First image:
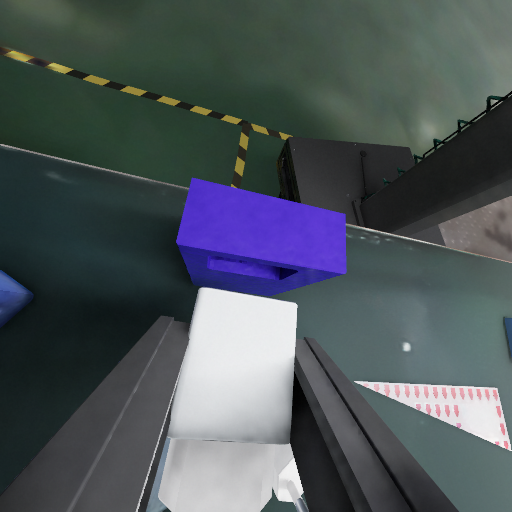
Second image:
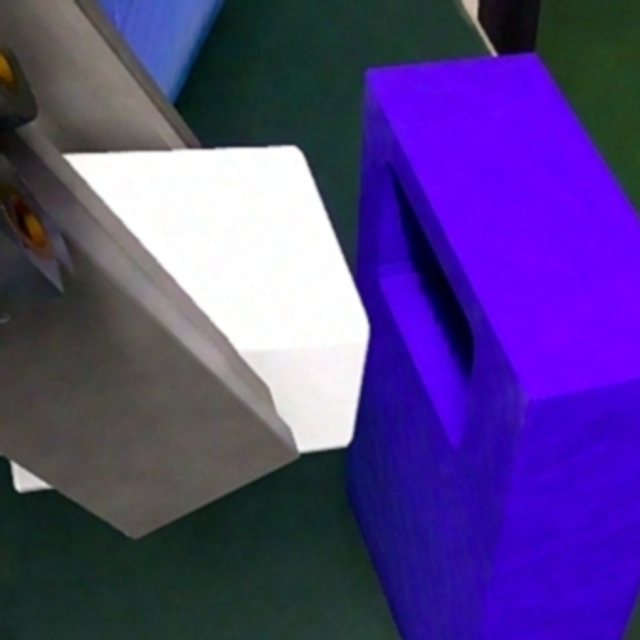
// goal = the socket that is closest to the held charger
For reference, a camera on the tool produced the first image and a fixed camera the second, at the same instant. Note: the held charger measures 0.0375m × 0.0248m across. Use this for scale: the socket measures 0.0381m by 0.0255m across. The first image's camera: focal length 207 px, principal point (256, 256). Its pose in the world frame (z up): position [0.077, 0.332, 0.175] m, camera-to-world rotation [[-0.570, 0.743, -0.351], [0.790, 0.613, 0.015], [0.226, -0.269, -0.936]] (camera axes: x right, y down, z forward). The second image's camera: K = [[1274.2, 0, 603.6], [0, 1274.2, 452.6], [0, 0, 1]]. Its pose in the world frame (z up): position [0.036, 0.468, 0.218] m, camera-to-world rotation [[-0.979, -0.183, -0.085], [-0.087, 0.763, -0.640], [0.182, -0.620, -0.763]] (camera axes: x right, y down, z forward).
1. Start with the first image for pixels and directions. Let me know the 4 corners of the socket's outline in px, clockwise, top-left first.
(207, 254), (300, 270), (280, 280), (207, 268)

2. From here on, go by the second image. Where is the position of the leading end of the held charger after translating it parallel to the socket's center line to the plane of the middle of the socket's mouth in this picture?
(421, 279)

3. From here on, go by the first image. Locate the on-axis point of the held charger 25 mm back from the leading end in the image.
(235, 367)

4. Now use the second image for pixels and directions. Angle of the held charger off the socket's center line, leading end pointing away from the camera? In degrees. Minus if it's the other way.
2

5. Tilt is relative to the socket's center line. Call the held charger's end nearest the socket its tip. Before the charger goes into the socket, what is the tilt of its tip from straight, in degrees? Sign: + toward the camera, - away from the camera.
-2°

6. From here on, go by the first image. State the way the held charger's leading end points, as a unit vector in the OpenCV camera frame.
[0.13, -0.92, 0.38]

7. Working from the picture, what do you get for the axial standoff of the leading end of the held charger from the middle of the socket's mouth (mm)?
14.0

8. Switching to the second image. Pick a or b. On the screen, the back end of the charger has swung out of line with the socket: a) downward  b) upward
b

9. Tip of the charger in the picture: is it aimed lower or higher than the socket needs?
lower

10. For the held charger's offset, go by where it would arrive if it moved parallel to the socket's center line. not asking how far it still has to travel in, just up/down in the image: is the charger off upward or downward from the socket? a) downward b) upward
b

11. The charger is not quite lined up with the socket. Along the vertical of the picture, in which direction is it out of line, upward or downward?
Upward

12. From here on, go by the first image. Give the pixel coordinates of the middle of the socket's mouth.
(249, 269)

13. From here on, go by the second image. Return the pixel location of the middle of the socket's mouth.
(421, 305)

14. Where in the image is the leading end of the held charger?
(325, 295)

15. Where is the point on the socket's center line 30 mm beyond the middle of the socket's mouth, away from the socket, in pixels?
(211, 342)

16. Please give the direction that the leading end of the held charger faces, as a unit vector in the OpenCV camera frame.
[0.89, -0.14, 0.43]

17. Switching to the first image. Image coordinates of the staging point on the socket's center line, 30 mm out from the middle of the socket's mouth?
(240, 340)

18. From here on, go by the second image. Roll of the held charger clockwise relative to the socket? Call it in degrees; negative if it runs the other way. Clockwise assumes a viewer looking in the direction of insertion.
-1

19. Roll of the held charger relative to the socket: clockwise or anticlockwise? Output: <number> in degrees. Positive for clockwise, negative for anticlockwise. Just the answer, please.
-1

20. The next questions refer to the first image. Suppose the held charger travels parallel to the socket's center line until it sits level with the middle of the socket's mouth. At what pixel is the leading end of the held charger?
(249, 267)

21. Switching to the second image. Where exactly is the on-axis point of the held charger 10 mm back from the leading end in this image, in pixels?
(253, 301)

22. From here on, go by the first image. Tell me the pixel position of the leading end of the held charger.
(245, 299)

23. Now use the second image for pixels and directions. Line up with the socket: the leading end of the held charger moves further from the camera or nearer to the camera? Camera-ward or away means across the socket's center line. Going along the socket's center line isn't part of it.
Further

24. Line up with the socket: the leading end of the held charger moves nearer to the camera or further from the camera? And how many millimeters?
2.5 mm further
